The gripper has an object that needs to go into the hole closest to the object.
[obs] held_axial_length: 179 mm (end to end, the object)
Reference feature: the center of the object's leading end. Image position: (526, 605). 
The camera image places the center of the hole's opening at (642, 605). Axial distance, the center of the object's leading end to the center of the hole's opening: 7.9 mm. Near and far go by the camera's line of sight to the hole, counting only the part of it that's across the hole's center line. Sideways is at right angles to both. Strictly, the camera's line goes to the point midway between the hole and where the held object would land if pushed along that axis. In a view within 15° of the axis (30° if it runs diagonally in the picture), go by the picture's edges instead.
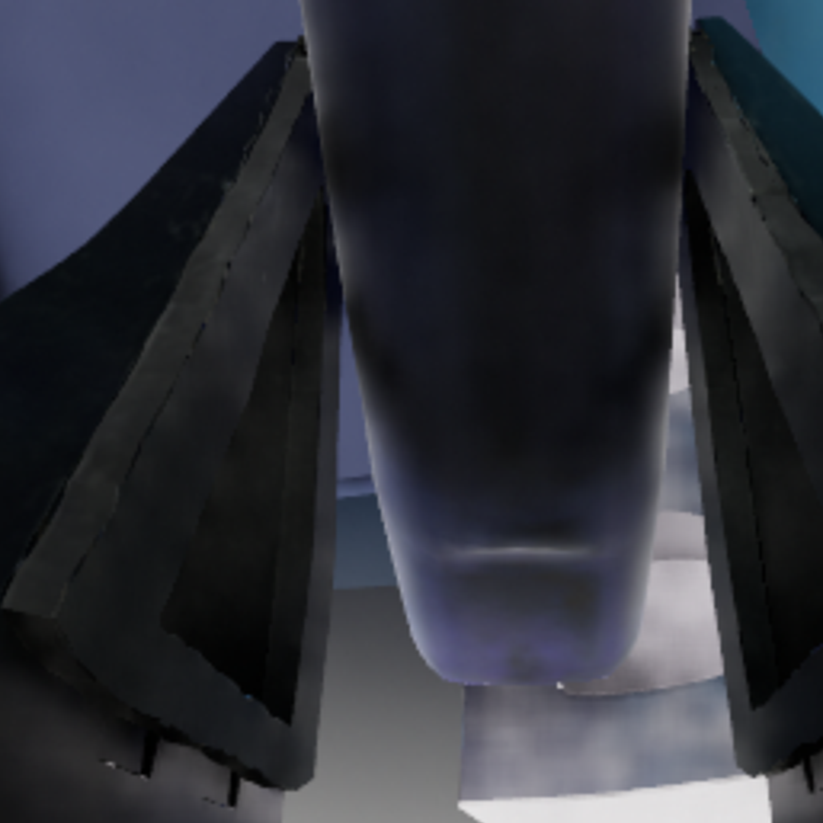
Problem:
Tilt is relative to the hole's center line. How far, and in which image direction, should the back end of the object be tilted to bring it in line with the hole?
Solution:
12° to the left
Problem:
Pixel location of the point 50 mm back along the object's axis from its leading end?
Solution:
(516, 416)
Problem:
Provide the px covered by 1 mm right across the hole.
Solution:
6.9
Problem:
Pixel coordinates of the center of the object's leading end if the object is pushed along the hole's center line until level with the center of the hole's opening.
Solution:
(539, 624)
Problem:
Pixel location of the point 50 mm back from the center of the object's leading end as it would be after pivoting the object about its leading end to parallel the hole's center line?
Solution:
(415, 431)
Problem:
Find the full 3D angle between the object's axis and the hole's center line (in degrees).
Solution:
13°
